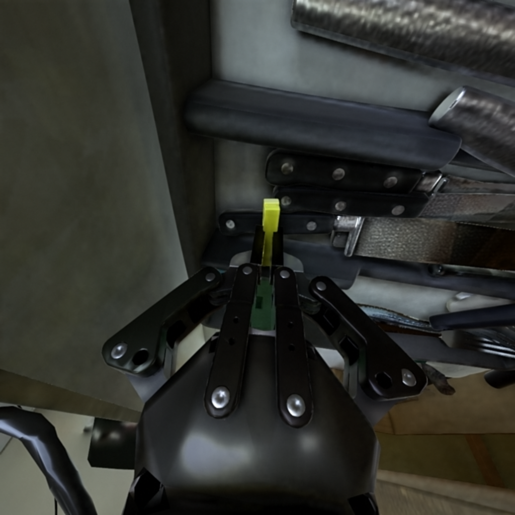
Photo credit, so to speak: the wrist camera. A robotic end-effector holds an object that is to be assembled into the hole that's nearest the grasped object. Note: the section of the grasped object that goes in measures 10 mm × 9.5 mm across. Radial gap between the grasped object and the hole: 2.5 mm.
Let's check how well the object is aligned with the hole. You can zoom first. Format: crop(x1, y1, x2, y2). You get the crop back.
crop(200, 230, 310, 340)
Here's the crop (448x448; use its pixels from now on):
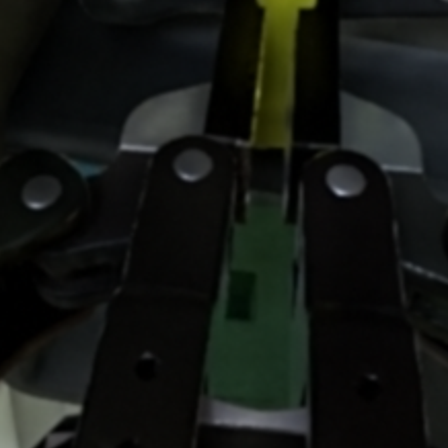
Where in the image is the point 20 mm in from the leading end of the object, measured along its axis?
(279,62)
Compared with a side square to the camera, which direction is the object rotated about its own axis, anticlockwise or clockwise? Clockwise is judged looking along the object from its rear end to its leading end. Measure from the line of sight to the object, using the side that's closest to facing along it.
anticlockwise
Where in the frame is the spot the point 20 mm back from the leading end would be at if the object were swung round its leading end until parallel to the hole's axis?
(291,60)
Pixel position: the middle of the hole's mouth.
(230,294)
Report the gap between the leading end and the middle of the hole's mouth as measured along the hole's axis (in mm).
67.4 mm
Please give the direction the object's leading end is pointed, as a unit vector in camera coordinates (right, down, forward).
[-0.02, 0.65, 0.76]
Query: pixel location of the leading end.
(273,129)
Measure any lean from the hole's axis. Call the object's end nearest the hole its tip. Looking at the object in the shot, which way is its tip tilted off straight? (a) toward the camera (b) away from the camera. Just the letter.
b
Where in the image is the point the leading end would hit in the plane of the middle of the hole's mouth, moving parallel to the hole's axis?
(230,295)
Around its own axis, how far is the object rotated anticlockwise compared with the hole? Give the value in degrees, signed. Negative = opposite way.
4
